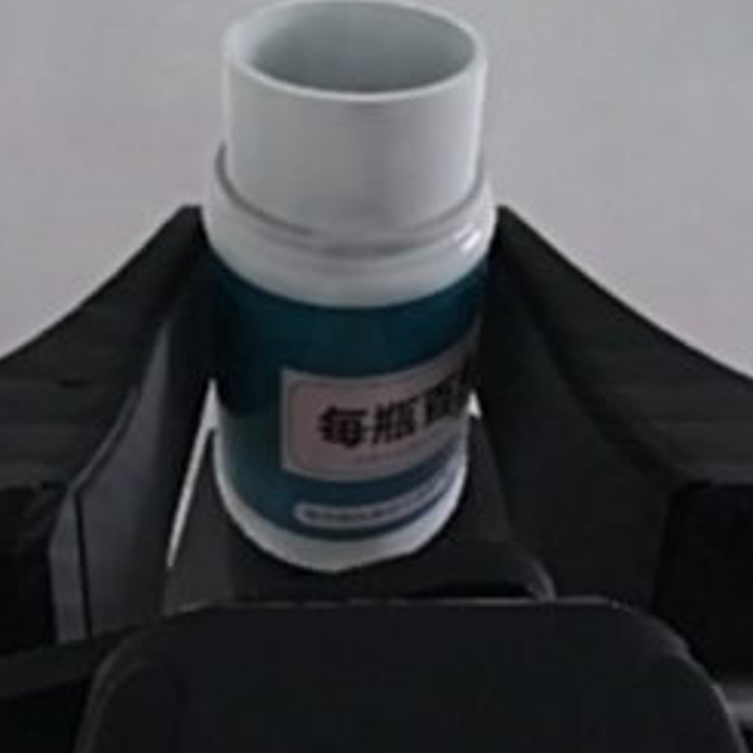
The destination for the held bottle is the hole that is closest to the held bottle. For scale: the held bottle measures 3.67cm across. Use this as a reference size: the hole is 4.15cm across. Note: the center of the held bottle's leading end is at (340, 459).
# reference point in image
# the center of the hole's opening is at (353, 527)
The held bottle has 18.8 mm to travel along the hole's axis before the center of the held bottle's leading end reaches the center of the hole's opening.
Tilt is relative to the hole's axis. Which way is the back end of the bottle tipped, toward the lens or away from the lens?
Away from the lens
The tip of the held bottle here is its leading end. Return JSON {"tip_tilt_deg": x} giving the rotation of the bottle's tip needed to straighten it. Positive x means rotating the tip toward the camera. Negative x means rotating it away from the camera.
{"tip_tilt_deg": -6}
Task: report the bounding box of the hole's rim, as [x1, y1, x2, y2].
[225, 413, 483, 676]
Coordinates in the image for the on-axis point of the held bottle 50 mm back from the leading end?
(350, 174)
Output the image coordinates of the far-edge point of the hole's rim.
(336, 416)
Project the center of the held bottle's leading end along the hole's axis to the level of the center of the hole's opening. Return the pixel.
(351, 529)
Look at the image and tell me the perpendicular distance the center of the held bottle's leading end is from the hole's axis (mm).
0.4 mm
